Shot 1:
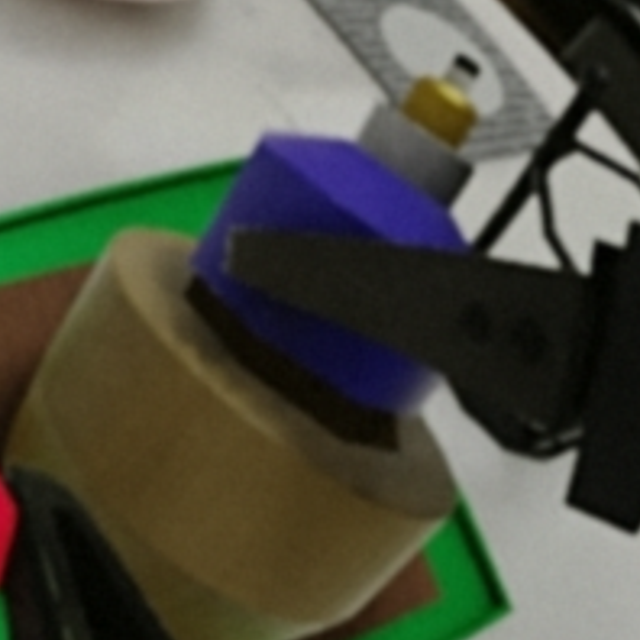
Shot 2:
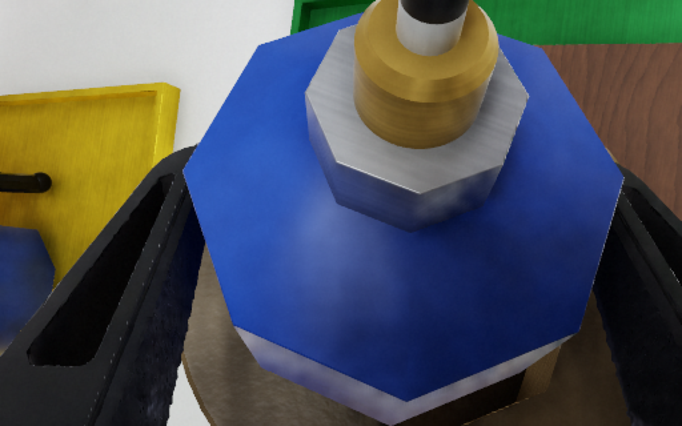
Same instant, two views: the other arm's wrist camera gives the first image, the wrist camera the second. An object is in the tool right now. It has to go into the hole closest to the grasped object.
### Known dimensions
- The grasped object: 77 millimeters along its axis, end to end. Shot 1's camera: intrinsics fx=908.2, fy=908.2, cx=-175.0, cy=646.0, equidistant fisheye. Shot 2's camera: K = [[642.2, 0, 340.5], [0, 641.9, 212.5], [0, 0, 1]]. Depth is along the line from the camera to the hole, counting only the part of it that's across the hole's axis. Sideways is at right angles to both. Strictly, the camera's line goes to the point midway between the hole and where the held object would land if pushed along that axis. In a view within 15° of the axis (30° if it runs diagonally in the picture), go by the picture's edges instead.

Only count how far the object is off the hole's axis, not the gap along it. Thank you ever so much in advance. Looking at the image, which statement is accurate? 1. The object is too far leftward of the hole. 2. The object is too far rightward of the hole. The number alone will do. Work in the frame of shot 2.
1
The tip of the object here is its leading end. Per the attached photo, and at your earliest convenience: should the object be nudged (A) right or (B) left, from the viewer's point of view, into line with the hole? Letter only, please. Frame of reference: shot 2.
A
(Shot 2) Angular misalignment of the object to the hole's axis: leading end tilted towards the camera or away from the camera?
Towards
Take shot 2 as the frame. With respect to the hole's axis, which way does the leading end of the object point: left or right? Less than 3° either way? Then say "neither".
neither
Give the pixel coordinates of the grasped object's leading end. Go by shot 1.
[307, 322]
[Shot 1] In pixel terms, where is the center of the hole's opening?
[297, 355]
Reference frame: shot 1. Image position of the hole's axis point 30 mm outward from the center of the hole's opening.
[363, 264]
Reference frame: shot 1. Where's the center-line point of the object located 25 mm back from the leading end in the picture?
[360, 239]
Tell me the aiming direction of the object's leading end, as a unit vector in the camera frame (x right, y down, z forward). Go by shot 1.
[-0.28, 0.61, 0.74]
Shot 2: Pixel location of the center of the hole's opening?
[421, 270]
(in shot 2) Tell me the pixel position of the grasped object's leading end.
[388, 249]
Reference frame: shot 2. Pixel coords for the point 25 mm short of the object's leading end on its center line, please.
[398, 197]
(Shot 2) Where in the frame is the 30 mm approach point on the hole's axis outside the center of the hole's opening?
[440, 221]
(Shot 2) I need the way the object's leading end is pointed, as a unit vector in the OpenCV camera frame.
[0.01, 0.40, 0.92]
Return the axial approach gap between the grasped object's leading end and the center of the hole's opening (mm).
11
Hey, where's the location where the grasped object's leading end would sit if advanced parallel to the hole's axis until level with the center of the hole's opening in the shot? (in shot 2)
[385, 264]
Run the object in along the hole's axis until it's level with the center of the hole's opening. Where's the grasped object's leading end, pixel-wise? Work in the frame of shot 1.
[283, 355]
